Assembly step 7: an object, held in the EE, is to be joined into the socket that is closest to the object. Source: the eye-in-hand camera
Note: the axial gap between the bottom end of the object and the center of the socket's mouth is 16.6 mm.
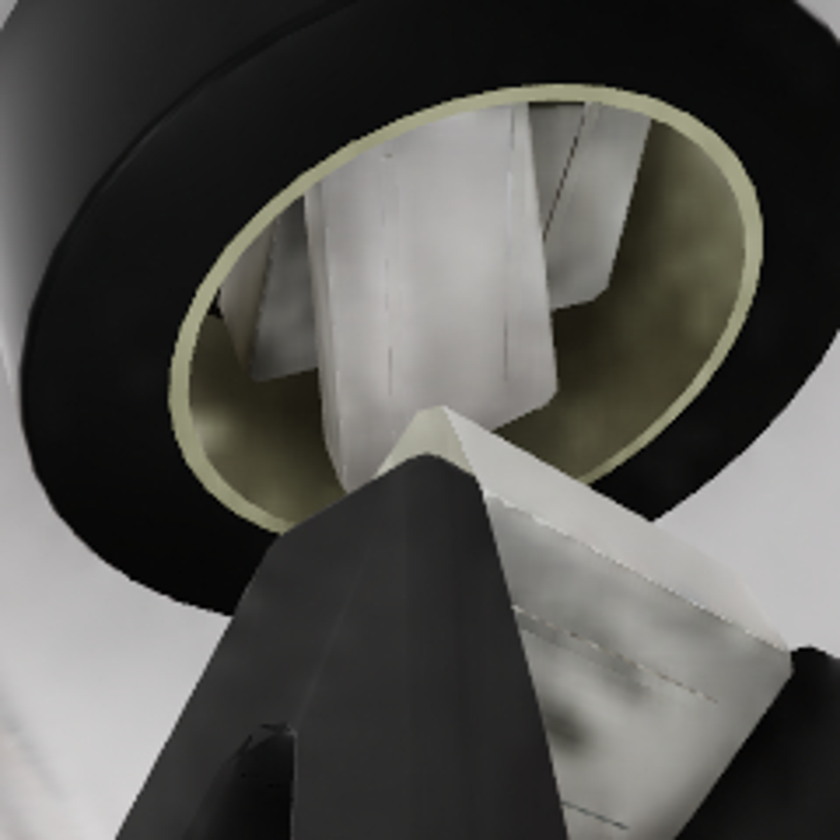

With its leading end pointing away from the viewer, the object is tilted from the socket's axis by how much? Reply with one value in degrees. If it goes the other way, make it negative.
15
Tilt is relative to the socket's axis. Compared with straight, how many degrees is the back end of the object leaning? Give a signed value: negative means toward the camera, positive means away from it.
-15°
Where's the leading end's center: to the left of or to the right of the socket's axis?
left
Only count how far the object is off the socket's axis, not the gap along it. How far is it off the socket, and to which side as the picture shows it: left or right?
5 mm to the left
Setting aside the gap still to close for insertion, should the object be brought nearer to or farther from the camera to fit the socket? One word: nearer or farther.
nearer
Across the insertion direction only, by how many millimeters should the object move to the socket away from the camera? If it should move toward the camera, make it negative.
-5 mm
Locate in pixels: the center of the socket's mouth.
(477, 343)
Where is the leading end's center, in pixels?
(513, 621)
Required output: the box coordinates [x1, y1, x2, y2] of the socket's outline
[190, 102, 745, 538]
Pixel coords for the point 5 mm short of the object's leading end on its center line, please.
(538, 676)
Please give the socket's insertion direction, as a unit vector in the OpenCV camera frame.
[-0.32, -0.70, 0.64]
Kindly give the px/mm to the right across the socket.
15.8
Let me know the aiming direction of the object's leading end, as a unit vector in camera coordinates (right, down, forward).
[-0.25, -0.52, 0.82]
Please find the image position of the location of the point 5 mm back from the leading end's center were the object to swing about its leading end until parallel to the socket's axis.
(543, 689)
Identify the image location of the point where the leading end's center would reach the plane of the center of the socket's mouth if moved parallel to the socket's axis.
(425, 424)
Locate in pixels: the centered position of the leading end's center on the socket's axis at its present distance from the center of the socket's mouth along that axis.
(574, 539)
